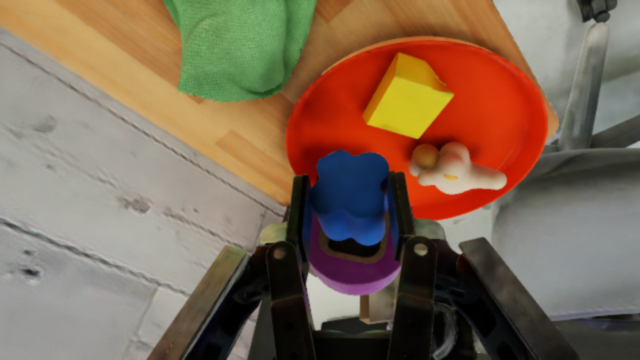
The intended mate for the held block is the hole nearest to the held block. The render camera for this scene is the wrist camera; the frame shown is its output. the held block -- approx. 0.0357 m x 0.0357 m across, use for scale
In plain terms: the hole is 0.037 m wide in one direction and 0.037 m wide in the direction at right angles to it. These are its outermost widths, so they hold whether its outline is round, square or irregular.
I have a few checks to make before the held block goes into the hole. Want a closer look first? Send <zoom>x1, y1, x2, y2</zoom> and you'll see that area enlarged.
<zoom>290, 140, 440, 290</zoom>
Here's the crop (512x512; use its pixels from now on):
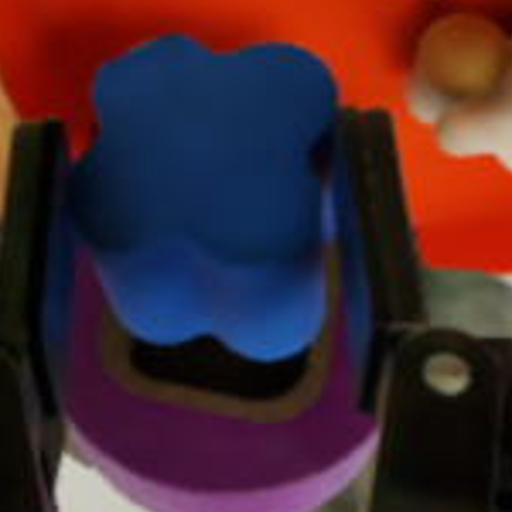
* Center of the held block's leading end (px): (225, 252)
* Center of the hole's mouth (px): (221, 299)
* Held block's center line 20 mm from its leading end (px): (214, 201)
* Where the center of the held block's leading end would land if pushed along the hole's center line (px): (225, 316)
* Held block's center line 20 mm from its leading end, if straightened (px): (224, 202)
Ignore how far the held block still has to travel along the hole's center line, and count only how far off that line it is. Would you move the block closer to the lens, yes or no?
No
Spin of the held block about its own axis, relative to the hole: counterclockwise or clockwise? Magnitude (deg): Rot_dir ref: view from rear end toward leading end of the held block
1 degree counterclockwise
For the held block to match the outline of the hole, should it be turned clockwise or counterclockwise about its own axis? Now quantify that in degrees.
1 degree clockwise
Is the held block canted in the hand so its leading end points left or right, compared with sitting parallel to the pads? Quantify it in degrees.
3 degrees right
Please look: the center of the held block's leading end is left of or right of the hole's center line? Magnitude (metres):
0.001 m right
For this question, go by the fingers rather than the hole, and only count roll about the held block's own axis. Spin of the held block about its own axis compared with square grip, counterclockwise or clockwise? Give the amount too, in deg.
12 degrees clockwise
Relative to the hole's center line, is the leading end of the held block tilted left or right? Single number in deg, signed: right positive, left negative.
4
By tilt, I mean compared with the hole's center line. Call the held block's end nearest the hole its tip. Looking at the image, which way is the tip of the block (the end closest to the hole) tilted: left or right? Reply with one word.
right
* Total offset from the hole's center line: 0.004 m
